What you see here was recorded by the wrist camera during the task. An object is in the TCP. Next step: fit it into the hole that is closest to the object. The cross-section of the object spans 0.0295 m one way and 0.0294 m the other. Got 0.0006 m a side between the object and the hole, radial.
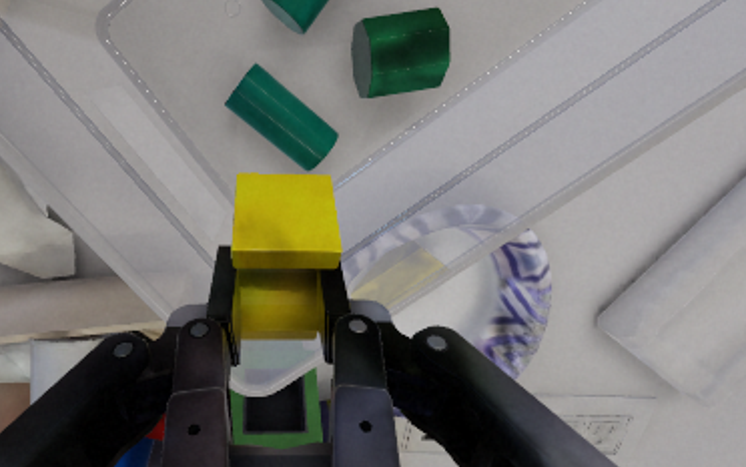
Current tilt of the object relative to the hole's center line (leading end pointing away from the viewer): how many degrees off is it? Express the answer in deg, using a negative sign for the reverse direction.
4
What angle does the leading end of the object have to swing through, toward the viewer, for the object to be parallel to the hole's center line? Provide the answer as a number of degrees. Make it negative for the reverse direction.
4
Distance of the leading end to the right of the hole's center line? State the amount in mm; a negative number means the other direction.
-4
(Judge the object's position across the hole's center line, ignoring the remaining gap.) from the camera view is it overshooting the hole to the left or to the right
to the left
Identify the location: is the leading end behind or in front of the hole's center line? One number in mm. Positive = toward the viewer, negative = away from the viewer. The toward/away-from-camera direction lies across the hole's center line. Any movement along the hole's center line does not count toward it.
-9
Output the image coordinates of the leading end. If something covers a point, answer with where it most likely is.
(276, 305)
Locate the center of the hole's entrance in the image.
(274, 399)
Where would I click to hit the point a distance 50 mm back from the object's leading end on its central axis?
(284, 227)
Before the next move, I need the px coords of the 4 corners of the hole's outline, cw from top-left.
(247, 370), (301, 370), (305, 430), (245, 431)
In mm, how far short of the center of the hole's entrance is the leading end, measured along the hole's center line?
Unclear at this size: about 60 to 84 mm. A closer look would settle it.
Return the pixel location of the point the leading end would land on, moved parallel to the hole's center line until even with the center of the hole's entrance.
(268, 380)
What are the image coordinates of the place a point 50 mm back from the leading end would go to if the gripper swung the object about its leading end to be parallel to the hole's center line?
(285, 219)
